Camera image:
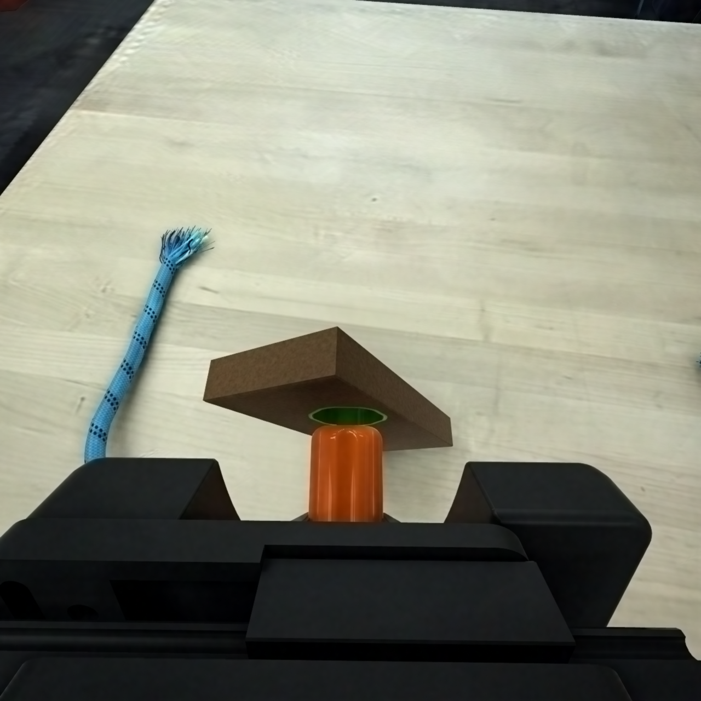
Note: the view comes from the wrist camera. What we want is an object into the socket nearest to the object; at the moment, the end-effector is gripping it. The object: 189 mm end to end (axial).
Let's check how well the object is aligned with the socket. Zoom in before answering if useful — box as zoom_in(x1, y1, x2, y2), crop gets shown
zoom_in(200, 330, 430, 560)
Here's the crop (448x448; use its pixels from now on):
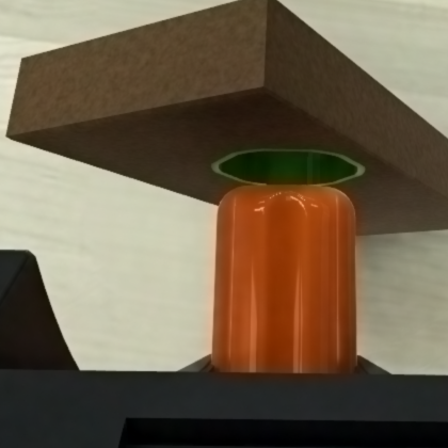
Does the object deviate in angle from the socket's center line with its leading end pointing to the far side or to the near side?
Near side
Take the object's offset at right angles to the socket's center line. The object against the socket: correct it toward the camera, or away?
away
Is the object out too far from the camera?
No
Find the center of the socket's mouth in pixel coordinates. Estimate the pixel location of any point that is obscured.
[288, 169]
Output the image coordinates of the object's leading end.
[286, 186]
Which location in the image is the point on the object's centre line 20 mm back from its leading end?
[285, 284]
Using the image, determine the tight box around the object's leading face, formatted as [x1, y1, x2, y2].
[228, 183, 344, 188]
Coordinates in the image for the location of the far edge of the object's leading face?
[286, 188]
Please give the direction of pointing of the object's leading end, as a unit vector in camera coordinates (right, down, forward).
[0.01, -0.97, 0.25]
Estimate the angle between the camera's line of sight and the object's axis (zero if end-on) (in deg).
88
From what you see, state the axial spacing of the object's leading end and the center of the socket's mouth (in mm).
9
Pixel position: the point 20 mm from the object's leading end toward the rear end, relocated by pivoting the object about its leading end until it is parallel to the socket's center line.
[284, 284]
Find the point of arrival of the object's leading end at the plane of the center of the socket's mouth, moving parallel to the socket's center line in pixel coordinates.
[287, 146]
